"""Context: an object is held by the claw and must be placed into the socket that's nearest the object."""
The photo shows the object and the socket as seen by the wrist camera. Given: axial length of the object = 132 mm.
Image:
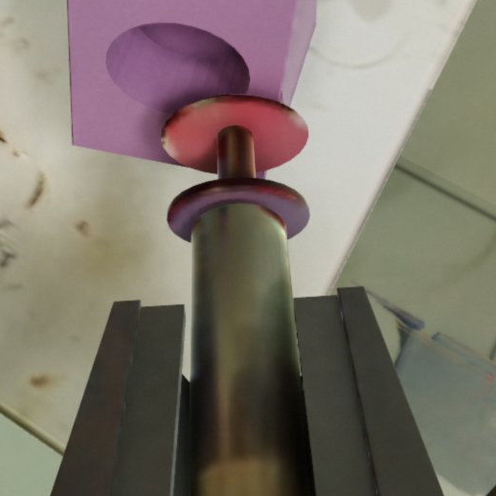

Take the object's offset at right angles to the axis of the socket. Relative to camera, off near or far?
Far
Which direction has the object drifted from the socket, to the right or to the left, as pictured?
It has drifted to the right.
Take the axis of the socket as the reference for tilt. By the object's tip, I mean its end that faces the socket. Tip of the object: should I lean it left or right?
Right.
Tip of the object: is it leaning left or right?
Left.
